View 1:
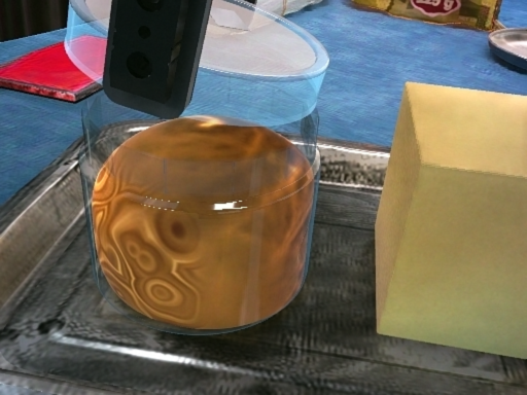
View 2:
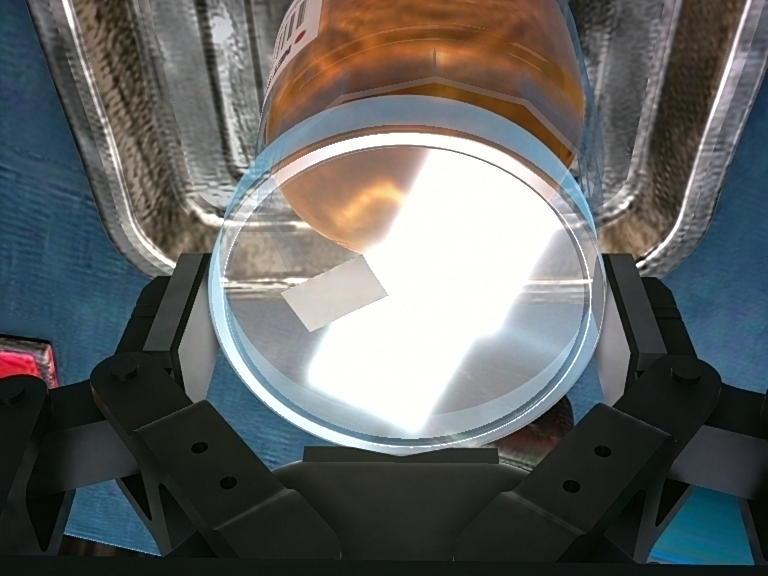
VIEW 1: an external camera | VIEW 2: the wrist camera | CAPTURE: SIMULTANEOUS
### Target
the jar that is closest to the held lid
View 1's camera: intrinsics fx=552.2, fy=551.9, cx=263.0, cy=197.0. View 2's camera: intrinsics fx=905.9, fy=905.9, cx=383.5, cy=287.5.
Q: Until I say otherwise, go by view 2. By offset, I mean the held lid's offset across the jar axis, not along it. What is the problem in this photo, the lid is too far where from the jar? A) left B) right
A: A

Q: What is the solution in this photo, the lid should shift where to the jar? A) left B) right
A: B

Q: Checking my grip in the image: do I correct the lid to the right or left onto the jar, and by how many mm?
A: Right, 4.6 mm

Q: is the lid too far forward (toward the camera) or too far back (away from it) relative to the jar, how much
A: too far back, 3.0 mm

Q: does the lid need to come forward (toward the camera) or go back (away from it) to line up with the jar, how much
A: forward, 3.0 mm

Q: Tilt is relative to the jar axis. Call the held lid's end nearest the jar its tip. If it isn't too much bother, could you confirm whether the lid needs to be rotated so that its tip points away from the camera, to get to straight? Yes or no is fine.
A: No

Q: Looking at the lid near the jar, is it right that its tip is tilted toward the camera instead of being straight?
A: No
